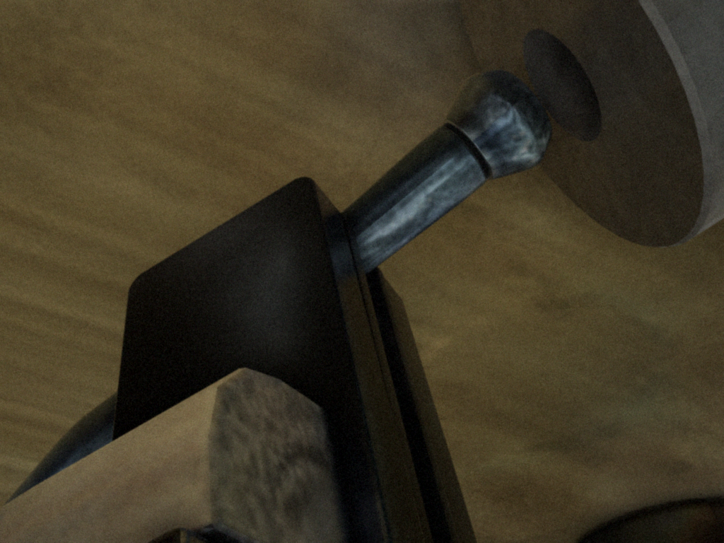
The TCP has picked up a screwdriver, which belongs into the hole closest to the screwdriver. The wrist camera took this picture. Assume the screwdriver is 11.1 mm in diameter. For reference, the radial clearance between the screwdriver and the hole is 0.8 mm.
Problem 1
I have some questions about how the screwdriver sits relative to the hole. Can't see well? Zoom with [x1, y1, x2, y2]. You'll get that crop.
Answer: [250, 0, 660, 410]
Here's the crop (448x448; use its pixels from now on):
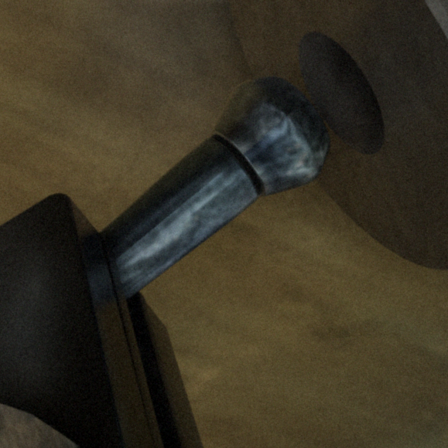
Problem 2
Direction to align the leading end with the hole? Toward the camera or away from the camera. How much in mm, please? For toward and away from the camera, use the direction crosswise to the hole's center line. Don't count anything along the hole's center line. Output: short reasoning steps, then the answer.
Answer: Leading end at [300, 113], hole at [339, 95]
Gap along the axis ≈ 4.1 mm
Pushed straight in, it lands at [338, 89]
Its miss has a component of 2.2 px toward the camera
Scale that way ≈ 4.6 px/mm
Offset = 2.2 / 4.6 = 0.5 mm
Answer: away, 0.5 mm
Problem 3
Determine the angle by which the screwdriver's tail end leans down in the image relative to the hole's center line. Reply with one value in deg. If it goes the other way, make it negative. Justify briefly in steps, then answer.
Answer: Leading end at [300, 113]
10 mm back along its center line: [215, 182]
If it were straight, that would be at [207, 171]
The difference has a component of 13.2 px down in the image
At about 11.03 px/mm, that's 13.2 / 11.03 = 1.2 mm
Its tail end leans asin(1.2 / 10) = 7° that way, so its leading end points up in the image
Answer: 7
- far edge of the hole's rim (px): [317, 109]
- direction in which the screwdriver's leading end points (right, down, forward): [0.77, -0.63, 0.01]
